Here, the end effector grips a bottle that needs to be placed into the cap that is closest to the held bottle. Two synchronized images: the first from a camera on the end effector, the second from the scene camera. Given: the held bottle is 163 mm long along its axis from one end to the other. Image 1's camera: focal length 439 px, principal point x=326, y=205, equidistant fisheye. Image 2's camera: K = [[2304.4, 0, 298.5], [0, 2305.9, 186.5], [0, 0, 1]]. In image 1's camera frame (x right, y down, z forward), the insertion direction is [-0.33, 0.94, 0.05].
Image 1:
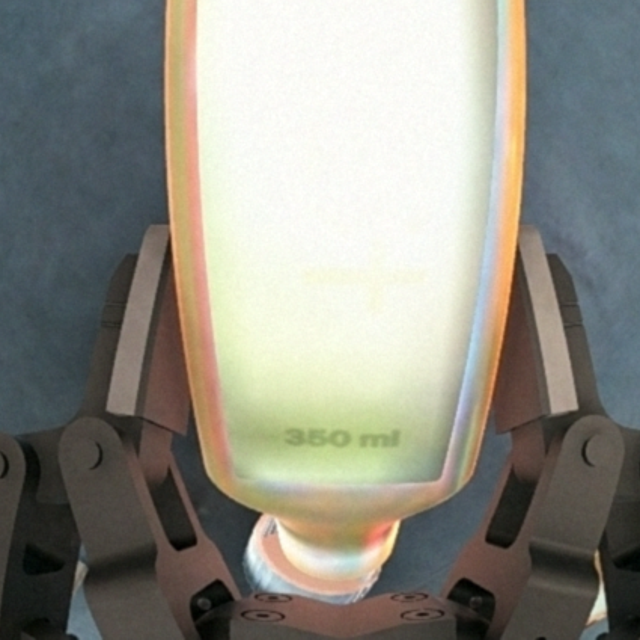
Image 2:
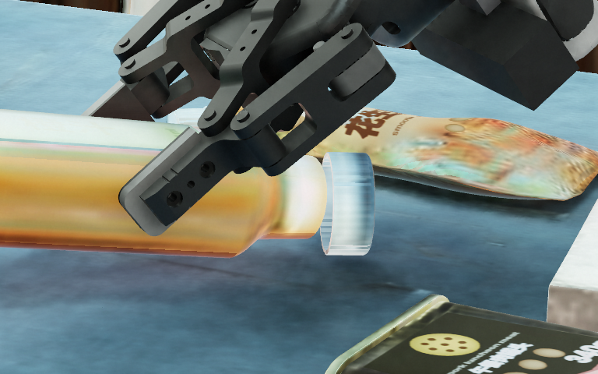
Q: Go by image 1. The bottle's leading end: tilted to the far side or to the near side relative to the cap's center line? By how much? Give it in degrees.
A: far side, 15°
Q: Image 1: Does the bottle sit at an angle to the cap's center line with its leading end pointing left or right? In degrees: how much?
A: right, 15°
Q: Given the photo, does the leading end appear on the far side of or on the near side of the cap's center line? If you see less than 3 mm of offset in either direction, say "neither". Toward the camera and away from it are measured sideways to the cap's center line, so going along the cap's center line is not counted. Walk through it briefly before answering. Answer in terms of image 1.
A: Image 1: leading end at x=337, y=535, cap at x=320, y=544
Image 2: leading end at x=306, y=197, cap at x=326, y=203
Let g be the gap along the axis, d the offset away from image 1's camera, and s the offset to the right in image 1
s ≈ 3.1 mm
In image 1 it looks 4.9 mm out along the axis: 0.72 g + 0.7 d - 0.01 s = 4.9
In image 2 it looks 7.7 mm out along the axis: 0.99 g + 0.08 d + 0.11 s = 7.7
Solving: g = 7.5 mm, d = -0.7 mm
So: neither
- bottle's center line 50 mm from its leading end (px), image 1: x=340, y=410
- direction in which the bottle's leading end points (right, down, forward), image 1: [0.00, 0.98, 0.20]
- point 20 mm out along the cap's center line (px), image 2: x=275, y=202
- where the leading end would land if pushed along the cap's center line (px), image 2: x=325, y=197
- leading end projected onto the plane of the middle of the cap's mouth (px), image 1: x=328, y=550
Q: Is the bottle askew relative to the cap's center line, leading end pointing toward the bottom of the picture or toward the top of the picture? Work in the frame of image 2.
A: down
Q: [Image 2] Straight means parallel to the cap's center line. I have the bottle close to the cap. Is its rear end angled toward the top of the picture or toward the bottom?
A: Top
